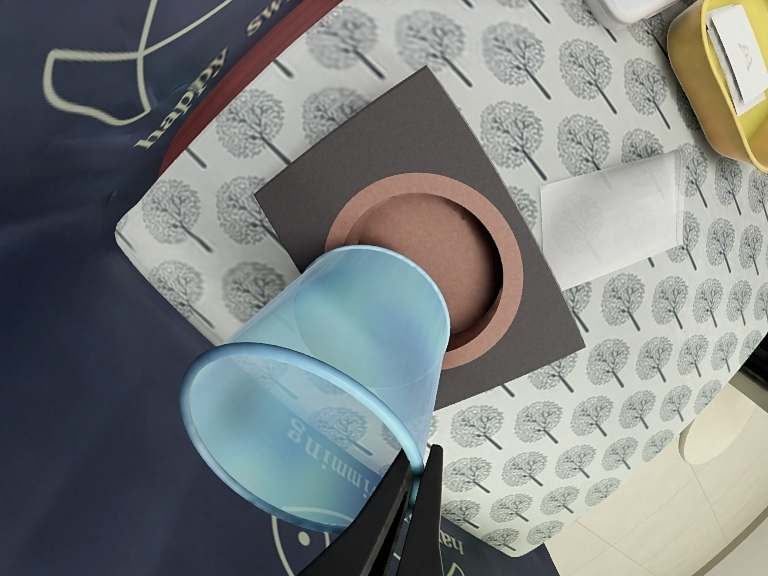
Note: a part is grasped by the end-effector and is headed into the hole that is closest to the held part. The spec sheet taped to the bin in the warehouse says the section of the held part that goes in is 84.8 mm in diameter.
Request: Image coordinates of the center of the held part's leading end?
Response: (368, 321)

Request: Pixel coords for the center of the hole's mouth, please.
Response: (418, 278)

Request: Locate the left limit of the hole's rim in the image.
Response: (339, 271)

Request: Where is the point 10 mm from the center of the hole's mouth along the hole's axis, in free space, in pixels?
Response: (413, 283)

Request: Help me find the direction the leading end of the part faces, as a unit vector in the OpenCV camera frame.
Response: [0.24, -0.40, 0.88]

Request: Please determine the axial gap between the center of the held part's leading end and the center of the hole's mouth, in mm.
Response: 11 mm

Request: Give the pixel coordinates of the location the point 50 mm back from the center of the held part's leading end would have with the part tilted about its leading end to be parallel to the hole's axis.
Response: (329, 365)

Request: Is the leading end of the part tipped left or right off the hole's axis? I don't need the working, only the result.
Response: Left

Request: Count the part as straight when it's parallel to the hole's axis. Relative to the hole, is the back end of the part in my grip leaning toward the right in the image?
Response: Yes

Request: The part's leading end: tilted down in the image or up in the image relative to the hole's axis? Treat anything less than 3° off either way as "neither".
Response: Up

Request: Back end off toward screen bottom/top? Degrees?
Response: Toward screen bottom, 7°

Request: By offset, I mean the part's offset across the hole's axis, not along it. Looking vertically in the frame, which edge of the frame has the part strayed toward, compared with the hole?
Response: The bottom edge

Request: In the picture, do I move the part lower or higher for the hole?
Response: Move it higher in the picture.

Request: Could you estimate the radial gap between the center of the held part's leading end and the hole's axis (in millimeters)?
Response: 32 mm
